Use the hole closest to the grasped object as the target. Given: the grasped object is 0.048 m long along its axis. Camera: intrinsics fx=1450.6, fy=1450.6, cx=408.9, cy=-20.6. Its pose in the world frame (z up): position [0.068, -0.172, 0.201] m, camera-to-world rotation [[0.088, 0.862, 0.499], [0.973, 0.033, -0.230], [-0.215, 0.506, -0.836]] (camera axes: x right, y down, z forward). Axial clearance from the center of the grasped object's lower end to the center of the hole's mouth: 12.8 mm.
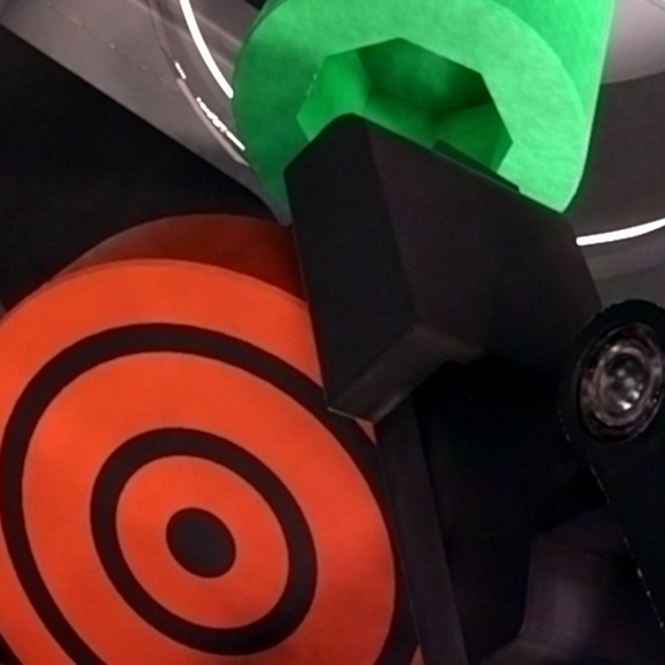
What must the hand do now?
Tilt the grasped object's rear end 11° right and 15° away from the camera, pivoting on its leading end. Shift the grasped object 6 mm left and 2 mm toward the camera. Then slide it straight in.

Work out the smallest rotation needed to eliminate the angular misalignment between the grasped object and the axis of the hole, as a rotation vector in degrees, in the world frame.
[-6, 17, 0]

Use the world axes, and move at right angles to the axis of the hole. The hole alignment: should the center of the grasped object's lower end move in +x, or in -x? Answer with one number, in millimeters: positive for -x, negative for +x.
+4

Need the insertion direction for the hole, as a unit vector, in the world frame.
[0.00, 0.00, -1.00]

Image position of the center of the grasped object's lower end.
[434, 246]

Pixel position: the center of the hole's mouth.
[403, 129]

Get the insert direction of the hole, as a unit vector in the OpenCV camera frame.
[0.21, -0.51, 0.84]

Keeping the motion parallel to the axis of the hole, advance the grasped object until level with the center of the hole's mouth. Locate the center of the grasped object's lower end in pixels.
[459, 163]

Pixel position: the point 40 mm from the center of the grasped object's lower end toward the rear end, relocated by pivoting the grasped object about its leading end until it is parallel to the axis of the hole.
[320, 620]
